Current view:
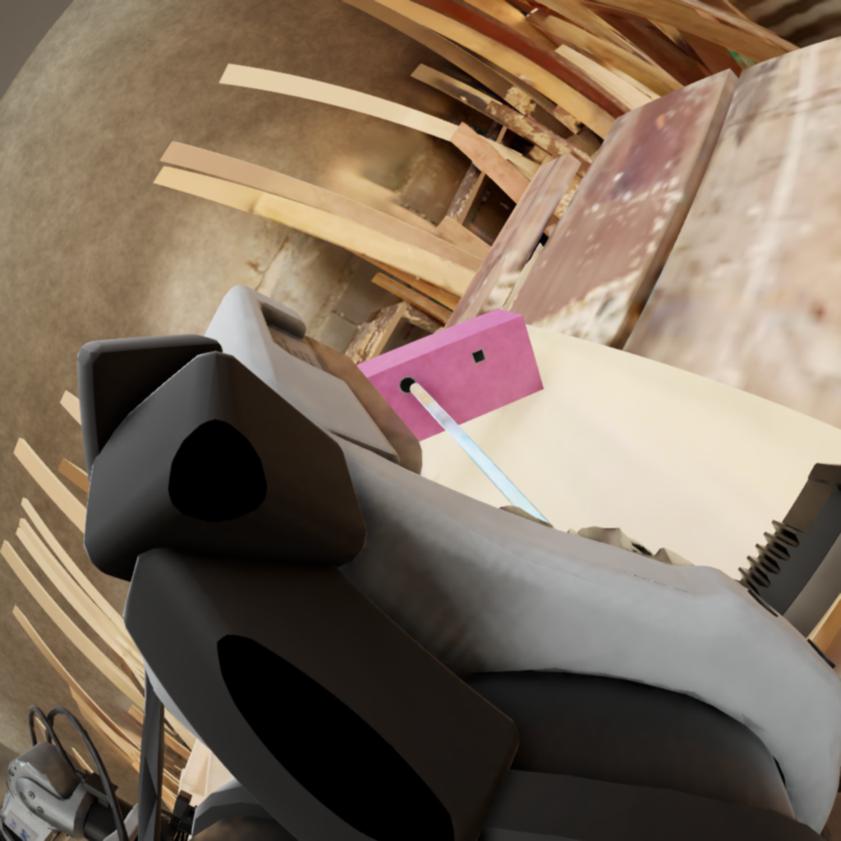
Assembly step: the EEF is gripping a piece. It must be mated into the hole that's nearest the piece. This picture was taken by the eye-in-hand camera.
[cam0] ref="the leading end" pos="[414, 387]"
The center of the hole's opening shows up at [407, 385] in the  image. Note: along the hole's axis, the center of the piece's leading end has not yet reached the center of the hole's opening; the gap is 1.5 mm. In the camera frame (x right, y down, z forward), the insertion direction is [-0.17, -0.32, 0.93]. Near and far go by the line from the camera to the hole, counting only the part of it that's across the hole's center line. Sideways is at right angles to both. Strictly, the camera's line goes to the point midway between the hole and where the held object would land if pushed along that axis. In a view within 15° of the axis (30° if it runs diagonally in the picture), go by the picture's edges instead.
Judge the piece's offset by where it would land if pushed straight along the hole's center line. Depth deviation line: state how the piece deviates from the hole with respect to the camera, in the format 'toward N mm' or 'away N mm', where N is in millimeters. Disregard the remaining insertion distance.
away 3 mm
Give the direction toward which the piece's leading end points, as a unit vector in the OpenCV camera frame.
[-0.34, -0.42, 0.84]
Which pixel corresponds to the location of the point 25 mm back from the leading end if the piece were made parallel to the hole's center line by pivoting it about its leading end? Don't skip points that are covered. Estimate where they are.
[421, 398]
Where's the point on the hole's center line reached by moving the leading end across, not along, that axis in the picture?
[408, 385]
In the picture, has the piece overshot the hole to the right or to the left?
It has overshot to the right.
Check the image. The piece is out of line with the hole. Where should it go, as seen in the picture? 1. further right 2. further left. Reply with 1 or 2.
2
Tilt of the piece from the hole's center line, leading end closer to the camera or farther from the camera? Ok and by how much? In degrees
11° closer
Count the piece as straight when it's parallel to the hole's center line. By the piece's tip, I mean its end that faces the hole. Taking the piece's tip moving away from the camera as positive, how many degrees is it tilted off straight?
-11°
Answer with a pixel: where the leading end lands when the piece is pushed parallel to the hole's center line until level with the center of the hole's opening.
[413, 386]
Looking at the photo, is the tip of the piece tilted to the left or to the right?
To the left.
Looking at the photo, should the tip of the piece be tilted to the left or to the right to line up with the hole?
To the right.
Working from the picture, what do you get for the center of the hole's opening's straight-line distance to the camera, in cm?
25.3 cm
